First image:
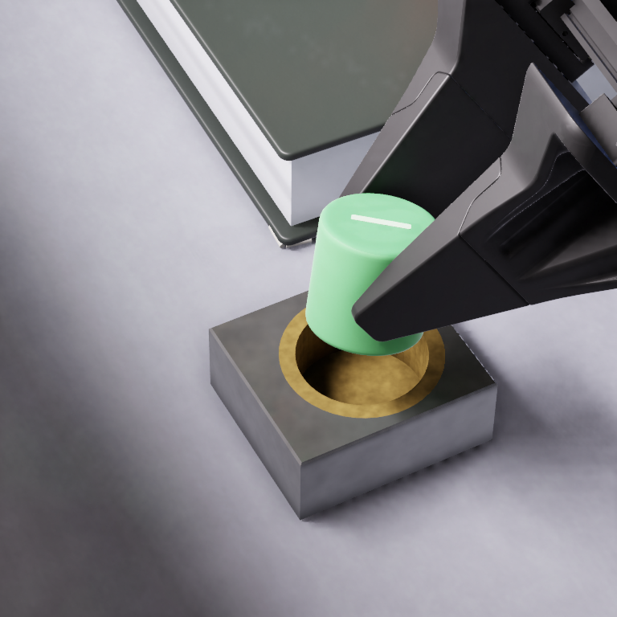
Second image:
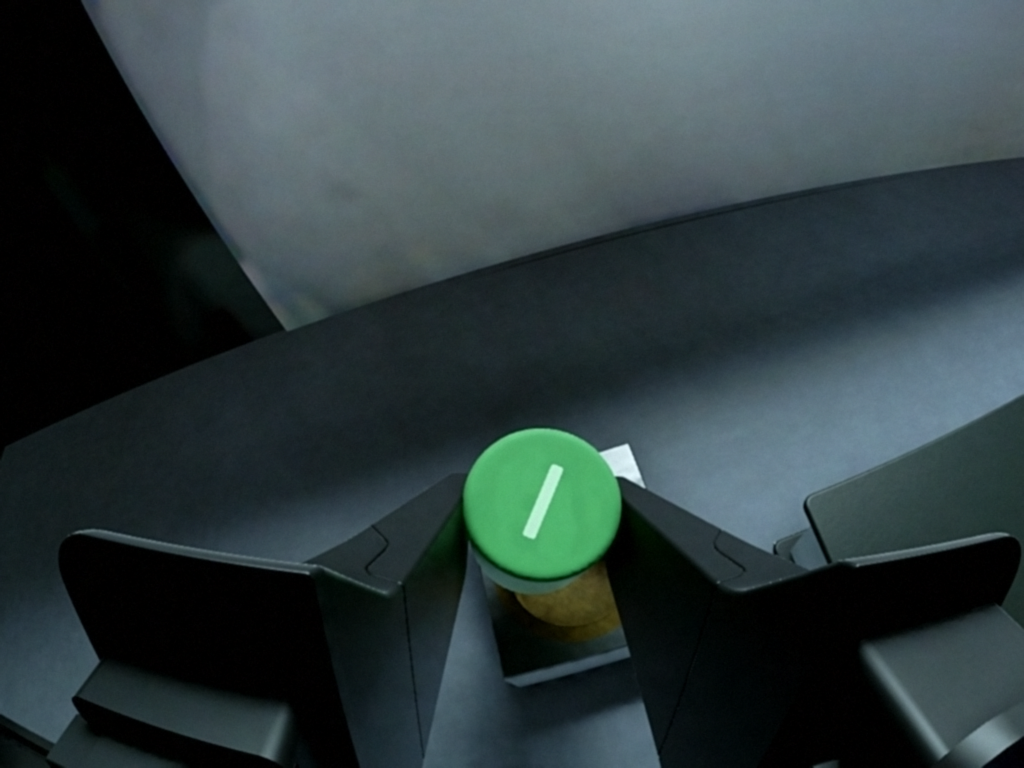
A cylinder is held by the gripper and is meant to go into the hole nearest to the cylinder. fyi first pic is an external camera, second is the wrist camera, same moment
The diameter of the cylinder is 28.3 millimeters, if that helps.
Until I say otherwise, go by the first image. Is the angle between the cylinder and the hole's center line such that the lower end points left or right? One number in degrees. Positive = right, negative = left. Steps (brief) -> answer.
Lower end at [364, 324]
20 mm back along its center line: [376, 252]
If it were straight, that would be at [366, 266]
The difference has a component of 8.9 px right
At about 4.32 px/mm, that's 8.9 / 4.32 = 2.1 mm
Its top leans asin(2.1 / 20) = 6° that way, so its lower end points left
=> -6

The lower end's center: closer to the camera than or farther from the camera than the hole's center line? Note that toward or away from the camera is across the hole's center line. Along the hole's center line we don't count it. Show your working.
The first image: lower end at [364, 324], hole at [362, 353]
The second image: lower end at [533, 532], hole at [572, 563]
Let g be the gap along the axis, d the offset away from the first image's camera, and s the offset to the right in the first image
s ≈ 0.2 mm
In the first image it looks 6.9 mm out along the axis: 0.65 g + 0.76 d = 6.9
In the second image it looks 9.4 mm out along the axis: 0.32 g - 0.5 d - 0.8 s = 9.4
Solving: g = 18.9 mm, d = -7.1 mm
=> Closer

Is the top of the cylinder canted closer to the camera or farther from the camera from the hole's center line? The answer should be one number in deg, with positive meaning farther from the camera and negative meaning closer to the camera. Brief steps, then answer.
Lower end at [364, 324]
20 mm back along its center line: [376, 252]
If it were straight, that would be at [366, 266]
The difference has a component of 16.7 px farther from the camera
At about 3.15 px/mm, that's 16.7 / 3.15 = 5.3 mm
Its top leans asin(5.3 / 20) = 15° that way, so its lower end points closer to the camera
=> +15

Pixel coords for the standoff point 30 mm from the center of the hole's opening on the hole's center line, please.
[365, 270]

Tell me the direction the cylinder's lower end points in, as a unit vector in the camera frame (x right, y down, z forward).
[-0.12, 0.83, 0.54]

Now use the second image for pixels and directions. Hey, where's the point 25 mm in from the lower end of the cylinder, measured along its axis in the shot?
[541, 505]

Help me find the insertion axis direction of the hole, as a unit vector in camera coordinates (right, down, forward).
[0.20, 0.60, 0.78]

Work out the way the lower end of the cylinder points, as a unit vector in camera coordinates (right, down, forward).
[-0.03, 0.46, 0.89]

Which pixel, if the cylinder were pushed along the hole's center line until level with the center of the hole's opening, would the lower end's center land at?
[544, 558]

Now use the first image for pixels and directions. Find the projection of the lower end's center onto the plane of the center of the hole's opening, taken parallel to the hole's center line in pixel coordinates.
[362, 376]
